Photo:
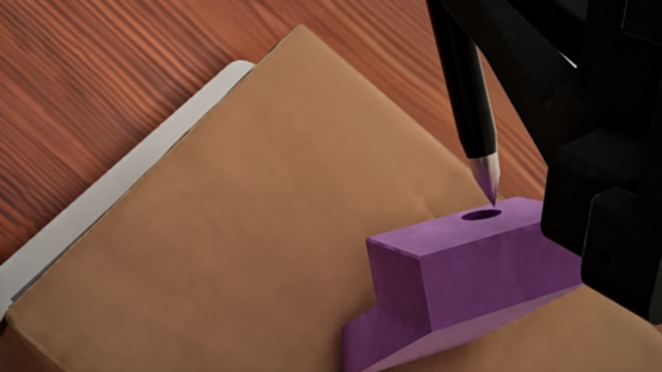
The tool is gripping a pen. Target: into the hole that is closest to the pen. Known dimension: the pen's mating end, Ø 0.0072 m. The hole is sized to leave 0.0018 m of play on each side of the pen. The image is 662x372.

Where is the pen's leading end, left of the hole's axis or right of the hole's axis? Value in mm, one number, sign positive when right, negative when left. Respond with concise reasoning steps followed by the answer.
Leading end at (494, 207), hole at (481, 214)
Gap along the axis ≈ 1.6 mm
Pushed straight in, it lands at (495, 213)
Its miss has a component of 14.1 px right
Scale that way ≈ 3.84 px/mm
Offset = 14.1 / 3.84 = 3.7 mm
So: 3.7

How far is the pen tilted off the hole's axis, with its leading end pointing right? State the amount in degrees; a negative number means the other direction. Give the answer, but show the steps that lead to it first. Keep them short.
Leading end at (494, 207)
30 mm back along its center line: (468, 98)
If it were straight, that would be at (476, 95)
The difference has a component of 8.4 px left
At about 3.96 px/mm, that's 8.4 / 3.96 = 2.1 mm
Its tail end leans asin(2.1 / 30) = 4° that way, so its leading end points right
So: 4

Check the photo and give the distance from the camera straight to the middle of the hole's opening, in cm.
23.8 cm

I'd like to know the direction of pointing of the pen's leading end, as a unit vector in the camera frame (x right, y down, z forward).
[0.26, 0.94, 0.22]

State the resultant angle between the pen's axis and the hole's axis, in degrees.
6
